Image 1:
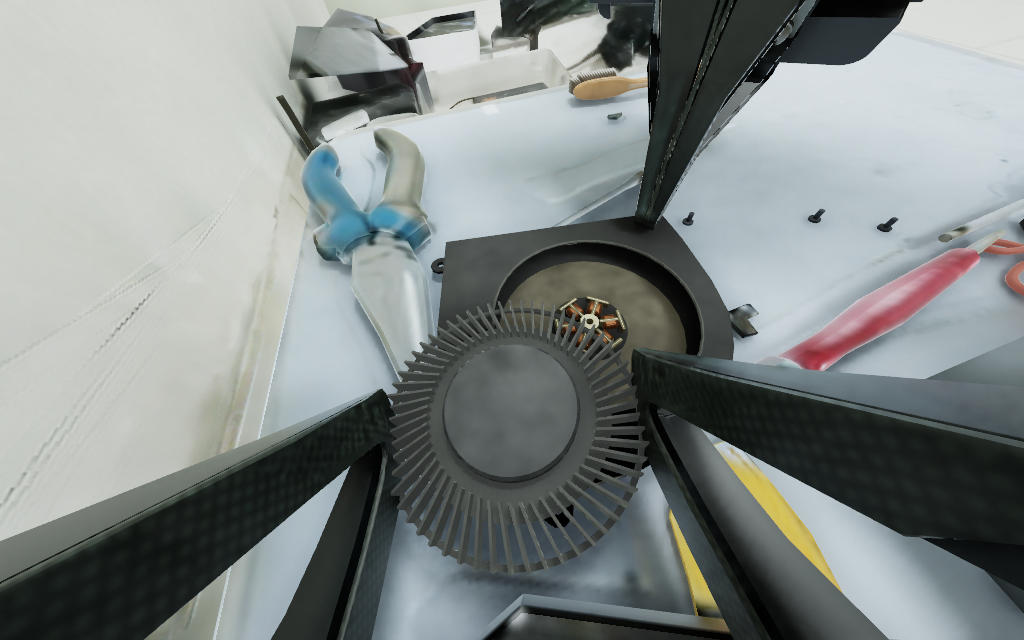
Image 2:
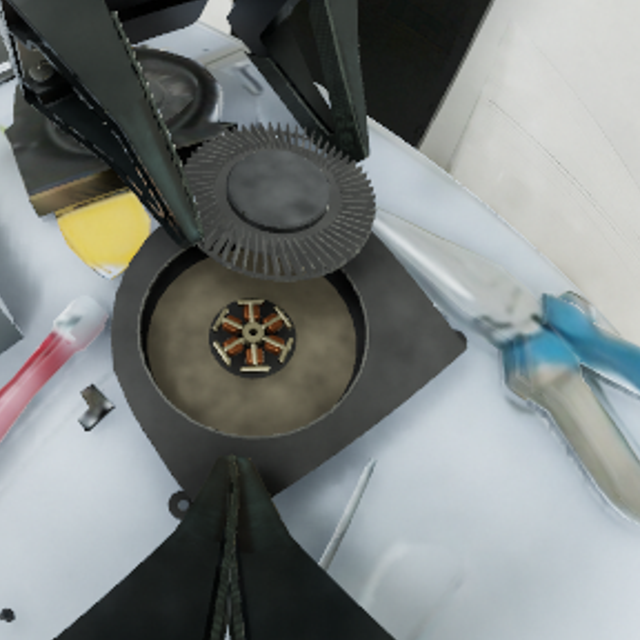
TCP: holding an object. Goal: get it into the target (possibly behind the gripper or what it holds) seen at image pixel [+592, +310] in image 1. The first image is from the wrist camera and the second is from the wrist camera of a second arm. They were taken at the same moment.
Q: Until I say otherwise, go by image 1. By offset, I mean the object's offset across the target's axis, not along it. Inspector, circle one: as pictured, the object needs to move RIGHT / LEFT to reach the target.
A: Right

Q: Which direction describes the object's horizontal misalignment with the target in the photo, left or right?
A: Left

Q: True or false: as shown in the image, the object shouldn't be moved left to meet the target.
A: True

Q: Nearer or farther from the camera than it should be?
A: nearer

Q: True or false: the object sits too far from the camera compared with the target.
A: False
